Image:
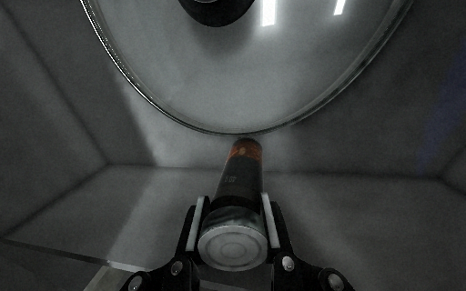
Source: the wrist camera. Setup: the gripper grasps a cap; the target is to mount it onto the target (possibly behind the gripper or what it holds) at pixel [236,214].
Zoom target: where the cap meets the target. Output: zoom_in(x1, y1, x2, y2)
zoom_in(180, 170, 280, 270)
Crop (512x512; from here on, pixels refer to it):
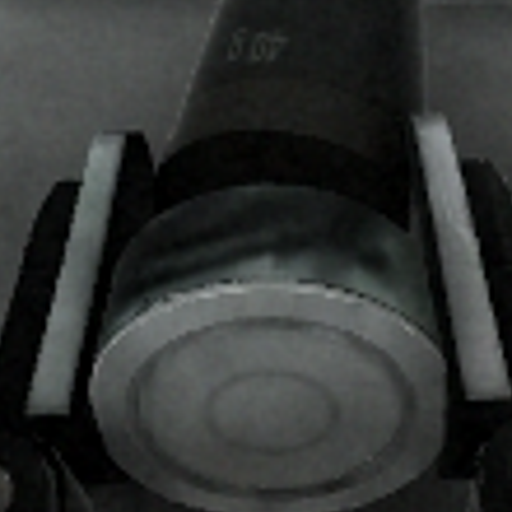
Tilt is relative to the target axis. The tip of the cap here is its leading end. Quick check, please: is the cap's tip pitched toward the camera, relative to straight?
No
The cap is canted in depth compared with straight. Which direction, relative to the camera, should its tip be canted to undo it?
Toward the camera
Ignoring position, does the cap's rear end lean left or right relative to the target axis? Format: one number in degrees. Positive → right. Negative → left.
9
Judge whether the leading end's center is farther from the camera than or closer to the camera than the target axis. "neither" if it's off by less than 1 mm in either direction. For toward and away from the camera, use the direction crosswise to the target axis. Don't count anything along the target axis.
closer
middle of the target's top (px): (286, 226)
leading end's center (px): (272, 304)
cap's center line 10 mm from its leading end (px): (271, 387)
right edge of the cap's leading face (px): (430, 317)
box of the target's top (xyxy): [153, 129, 428, 306]
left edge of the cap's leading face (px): (111, 289)
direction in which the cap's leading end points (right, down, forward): [0.01, -0.40, 0.92]
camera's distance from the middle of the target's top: 11.6 cm
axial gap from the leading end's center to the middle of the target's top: 13.5 mm
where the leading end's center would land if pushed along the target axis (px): (288, 207)
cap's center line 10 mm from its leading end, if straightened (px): (257, 392)
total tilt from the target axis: 12°
